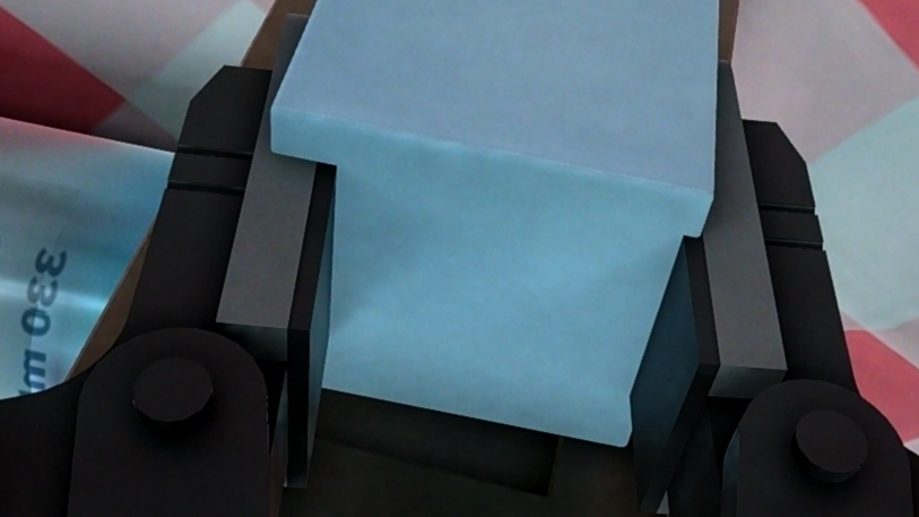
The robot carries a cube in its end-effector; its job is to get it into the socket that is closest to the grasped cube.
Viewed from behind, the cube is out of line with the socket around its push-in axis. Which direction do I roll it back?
Clockwise
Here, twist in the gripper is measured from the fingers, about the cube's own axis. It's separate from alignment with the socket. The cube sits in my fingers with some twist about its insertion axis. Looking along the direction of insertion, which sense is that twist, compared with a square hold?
Clockwise
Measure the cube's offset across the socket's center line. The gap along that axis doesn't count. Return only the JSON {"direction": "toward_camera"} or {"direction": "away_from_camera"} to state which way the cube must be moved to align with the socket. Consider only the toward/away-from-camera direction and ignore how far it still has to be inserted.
{"direction": "toward_camera"}
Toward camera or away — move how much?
1.4 mm toward the camera.
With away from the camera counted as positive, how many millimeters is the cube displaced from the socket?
1.4 mm
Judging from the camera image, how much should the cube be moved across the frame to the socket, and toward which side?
7.2 mm toward the left
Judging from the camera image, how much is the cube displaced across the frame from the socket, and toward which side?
7.2 mm toward the right
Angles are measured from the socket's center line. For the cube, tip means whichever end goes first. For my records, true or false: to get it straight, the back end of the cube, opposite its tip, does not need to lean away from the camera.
True
